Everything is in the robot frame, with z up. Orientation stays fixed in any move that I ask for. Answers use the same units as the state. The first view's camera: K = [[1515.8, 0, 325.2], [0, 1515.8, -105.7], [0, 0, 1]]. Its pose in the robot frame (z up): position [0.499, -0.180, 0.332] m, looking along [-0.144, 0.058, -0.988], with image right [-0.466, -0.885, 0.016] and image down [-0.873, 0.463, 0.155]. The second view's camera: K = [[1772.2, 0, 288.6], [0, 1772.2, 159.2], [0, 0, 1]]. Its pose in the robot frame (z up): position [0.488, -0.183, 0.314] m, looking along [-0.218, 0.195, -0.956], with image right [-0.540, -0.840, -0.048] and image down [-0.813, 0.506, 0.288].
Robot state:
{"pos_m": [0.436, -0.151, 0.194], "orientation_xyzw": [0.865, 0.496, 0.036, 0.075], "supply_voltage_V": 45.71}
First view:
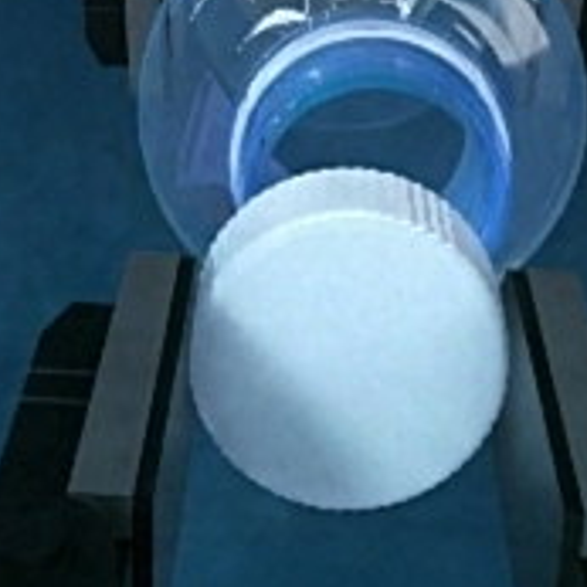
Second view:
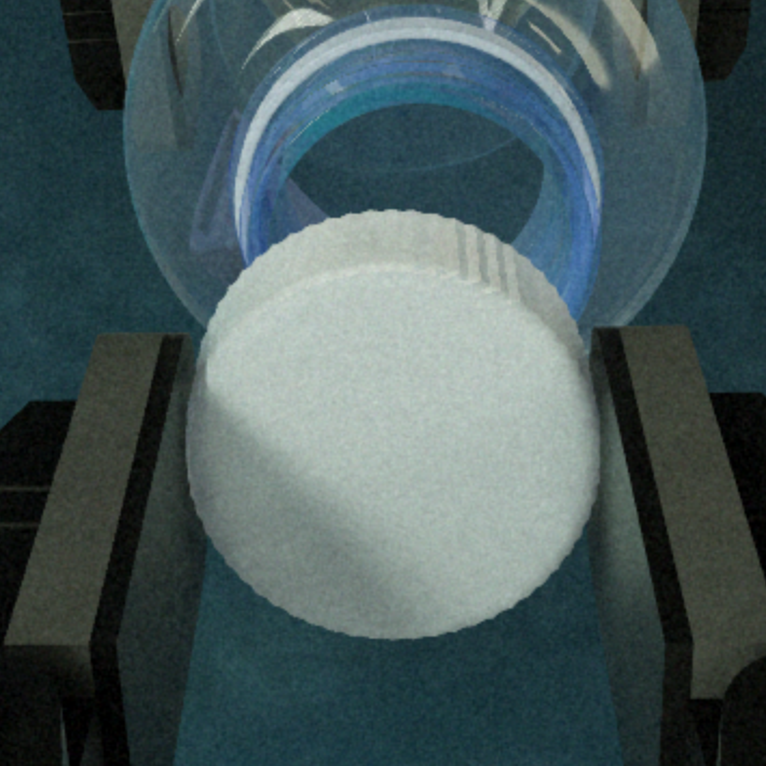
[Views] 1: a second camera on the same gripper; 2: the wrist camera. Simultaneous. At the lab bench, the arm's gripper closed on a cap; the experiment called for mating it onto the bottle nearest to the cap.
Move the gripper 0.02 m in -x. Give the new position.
[0.416, -0.151, 0.194]
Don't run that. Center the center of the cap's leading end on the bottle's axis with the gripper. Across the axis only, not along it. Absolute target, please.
[0.444, -0.159, 0.194]
